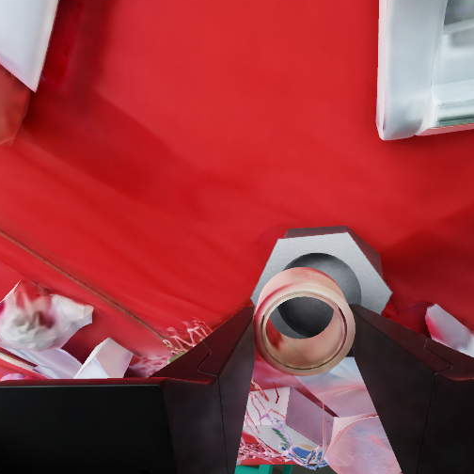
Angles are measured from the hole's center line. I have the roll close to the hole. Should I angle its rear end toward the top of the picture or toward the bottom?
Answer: Top
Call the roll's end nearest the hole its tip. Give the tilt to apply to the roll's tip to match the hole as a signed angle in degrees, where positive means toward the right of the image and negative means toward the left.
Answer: +9°
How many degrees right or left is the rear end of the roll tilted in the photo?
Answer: 9° right.
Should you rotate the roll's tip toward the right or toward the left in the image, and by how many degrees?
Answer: Toward the right, 9°
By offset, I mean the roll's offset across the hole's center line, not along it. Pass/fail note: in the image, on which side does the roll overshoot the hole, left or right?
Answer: Left
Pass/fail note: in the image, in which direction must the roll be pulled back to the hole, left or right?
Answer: Right
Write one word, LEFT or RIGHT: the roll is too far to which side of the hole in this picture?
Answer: LEFT
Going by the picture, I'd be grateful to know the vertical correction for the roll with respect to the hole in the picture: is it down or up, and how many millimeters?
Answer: Up, 4.7 mm
